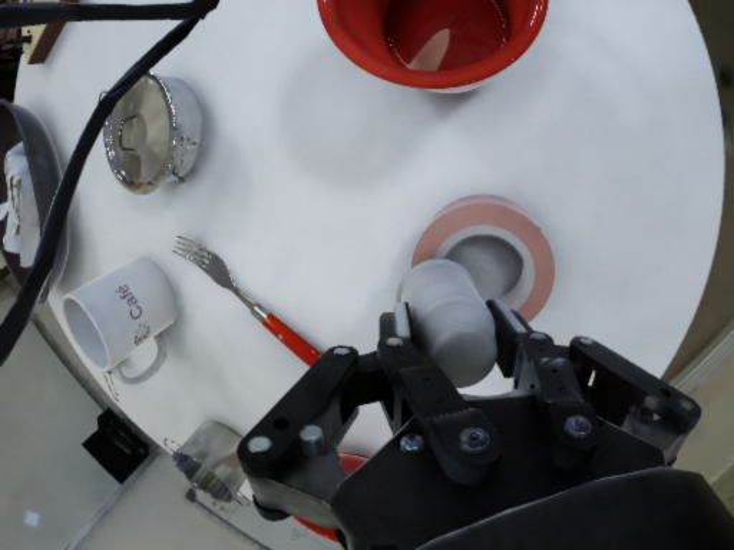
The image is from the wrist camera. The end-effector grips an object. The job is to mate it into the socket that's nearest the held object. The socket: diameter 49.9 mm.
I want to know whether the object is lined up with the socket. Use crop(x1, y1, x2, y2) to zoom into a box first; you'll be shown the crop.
crop(270, 130, 590, 450)
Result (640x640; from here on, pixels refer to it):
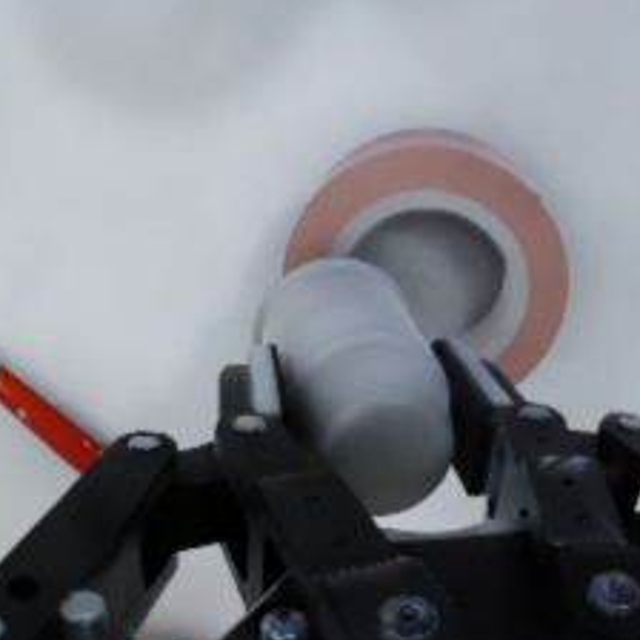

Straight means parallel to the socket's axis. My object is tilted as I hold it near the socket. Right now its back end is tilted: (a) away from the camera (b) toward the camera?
b

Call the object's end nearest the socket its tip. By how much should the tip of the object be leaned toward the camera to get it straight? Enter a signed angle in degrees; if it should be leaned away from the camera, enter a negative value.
8°

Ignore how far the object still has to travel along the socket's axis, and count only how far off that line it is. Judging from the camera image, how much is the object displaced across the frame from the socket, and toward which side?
24.6 mm toward the left

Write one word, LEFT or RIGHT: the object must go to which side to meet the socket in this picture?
RIGHT

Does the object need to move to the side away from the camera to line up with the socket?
No

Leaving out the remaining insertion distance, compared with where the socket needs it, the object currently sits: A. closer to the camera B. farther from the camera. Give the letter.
B

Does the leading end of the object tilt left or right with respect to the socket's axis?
Left

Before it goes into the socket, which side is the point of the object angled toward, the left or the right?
It's angled toward the left.

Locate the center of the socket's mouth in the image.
[425, 292]

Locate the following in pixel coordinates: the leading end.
[333, 334]

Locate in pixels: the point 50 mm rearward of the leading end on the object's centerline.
[367, 413]

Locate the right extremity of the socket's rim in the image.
[509, 304]

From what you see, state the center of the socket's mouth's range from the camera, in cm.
20.6 cm

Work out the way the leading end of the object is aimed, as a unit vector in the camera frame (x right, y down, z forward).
[0.03, -0.29, 0.96]

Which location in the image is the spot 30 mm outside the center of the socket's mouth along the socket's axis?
[425, 339]

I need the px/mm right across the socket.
3.4

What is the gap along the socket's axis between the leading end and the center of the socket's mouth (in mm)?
8.8 mm

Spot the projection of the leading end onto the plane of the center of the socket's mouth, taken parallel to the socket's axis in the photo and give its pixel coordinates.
[337, 321]

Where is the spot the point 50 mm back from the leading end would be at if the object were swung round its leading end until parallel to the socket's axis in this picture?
[305, 433]
